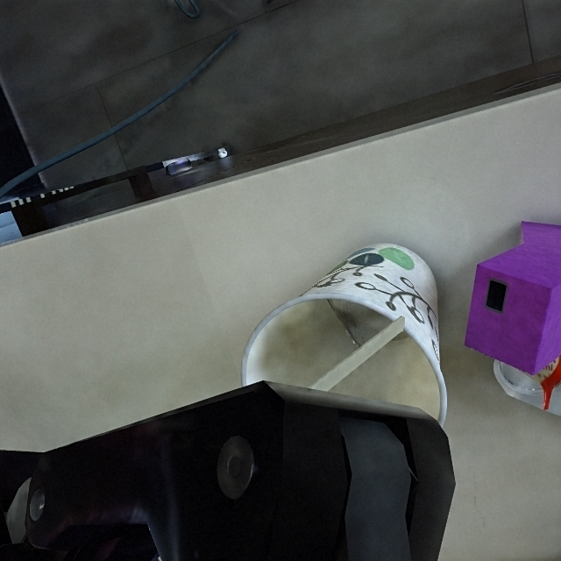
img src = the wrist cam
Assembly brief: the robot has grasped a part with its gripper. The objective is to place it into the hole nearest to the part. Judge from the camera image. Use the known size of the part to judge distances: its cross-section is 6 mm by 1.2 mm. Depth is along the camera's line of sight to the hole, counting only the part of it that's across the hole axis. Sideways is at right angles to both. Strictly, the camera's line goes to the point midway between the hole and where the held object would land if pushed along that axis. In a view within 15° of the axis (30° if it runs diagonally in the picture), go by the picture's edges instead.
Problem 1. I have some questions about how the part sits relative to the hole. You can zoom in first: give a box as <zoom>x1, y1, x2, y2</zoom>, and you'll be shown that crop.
<zoom>290, 190, 530, 430</zoom>
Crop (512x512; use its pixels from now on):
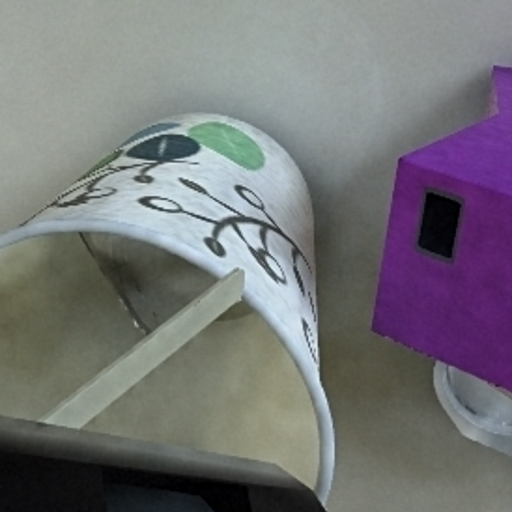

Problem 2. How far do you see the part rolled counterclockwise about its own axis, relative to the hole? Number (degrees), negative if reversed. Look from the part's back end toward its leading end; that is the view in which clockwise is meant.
1

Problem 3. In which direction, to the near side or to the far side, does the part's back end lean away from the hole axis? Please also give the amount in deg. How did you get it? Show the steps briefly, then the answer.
If it were straight, the part would be seen about 43° from end-on
It's seen about 37° from end-on
Its back end leans 43 - 37 = 6° to the near side, so its leading end points to the far side
So: 6° to the near side

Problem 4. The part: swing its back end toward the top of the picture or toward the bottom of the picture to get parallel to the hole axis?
up

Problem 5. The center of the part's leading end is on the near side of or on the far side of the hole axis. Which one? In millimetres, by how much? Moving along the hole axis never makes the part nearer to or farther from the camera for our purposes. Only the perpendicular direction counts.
6.6 mm to the far side

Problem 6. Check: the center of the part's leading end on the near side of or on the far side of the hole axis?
far side
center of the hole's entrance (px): [439, 225]
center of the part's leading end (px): [241, 280]
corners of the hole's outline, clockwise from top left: [427, 191], [461, 203], [450, 259], [417, 246]
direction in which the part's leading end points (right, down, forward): [0.63, -0.32, 0.71]
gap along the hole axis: 48.9 mm
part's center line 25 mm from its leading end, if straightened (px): [146, 327]
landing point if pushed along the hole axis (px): [394, 205]
